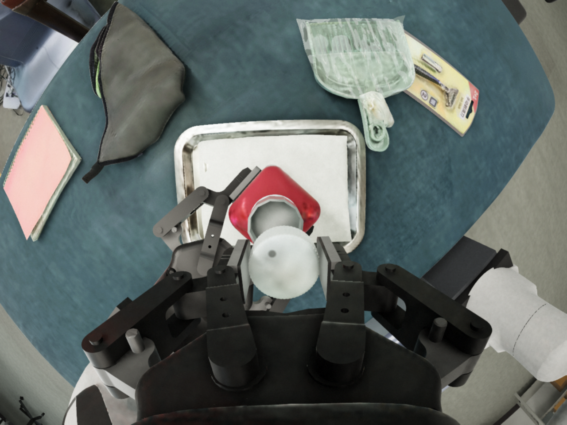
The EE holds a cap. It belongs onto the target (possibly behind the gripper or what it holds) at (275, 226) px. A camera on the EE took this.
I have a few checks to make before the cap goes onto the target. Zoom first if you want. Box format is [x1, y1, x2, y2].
[180, 190, 340, 350]
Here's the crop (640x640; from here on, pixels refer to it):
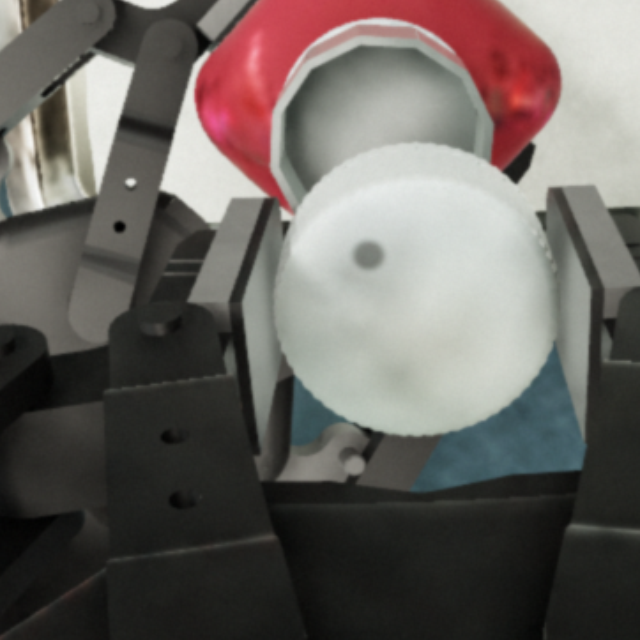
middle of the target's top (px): (381, 146)
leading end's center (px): (414, 268)
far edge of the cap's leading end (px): (424, 384)
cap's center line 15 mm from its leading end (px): (417, 308)
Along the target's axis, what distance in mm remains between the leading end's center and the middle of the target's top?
Can't tell exactly from nearly end-on: probably 3 to 20 mm. A look from the side would settle it.
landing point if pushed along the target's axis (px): (413, 256)
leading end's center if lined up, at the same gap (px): (381, 155)
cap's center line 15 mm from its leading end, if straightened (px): (419, 306)
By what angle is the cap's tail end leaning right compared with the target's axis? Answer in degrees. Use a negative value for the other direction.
-1
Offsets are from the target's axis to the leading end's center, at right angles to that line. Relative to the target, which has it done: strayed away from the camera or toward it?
away
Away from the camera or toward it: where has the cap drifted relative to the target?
Away from it
